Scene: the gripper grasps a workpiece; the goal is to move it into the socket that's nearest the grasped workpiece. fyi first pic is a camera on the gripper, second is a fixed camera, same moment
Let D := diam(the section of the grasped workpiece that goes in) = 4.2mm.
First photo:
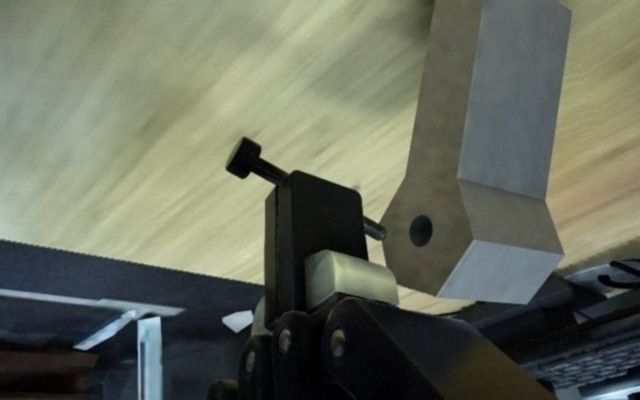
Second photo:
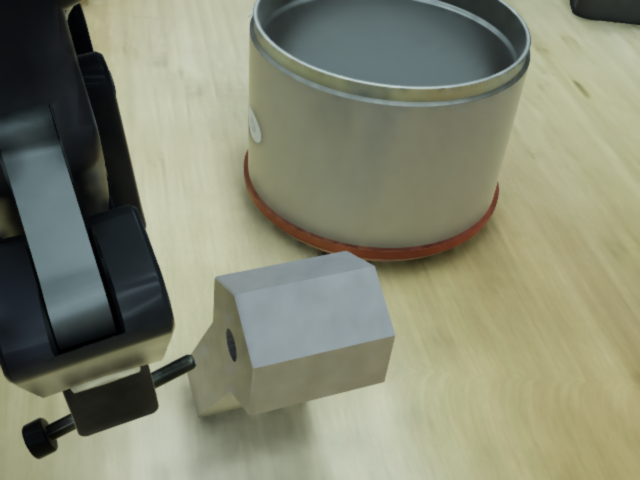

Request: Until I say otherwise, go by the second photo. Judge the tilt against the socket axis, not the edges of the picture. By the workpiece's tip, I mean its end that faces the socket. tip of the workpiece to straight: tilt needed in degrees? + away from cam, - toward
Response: +16.2°
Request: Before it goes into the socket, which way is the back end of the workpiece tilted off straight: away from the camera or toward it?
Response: The back end is tilted 16.2° away from the camera.
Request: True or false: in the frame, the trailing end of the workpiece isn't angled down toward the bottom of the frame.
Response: False
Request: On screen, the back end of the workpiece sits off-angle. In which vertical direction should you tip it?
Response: Up
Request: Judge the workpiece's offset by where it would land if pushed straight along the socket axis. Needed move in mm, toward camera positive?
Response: -3 mm
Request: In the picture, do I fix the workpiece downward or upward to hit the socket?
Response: Fix it upward in the picture.
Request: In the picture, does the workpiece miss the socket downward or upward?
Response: It misses downward in the picture.
